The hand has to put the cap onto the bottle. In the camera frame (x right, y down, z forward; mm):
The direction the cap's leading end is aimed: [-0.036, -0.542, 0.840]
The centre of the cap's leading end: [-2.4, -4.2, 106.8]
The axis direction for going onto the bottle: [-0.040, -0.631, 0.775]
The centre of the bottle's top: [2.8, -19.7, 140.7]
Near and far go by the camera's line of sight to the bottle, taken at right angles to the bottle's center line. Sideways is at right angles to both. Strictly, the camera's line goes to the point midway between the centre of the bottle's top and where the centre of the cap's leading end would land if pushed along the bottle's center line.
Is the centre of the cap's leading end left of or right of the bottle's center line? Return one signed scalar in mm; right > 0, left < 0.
-6.0

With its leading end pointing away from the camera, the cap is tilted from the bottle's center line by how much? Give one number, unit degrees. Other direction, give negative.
6

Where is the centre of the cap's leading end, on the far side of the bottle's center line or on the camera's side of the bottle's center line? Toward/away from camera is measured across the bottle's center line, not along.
Camera's side
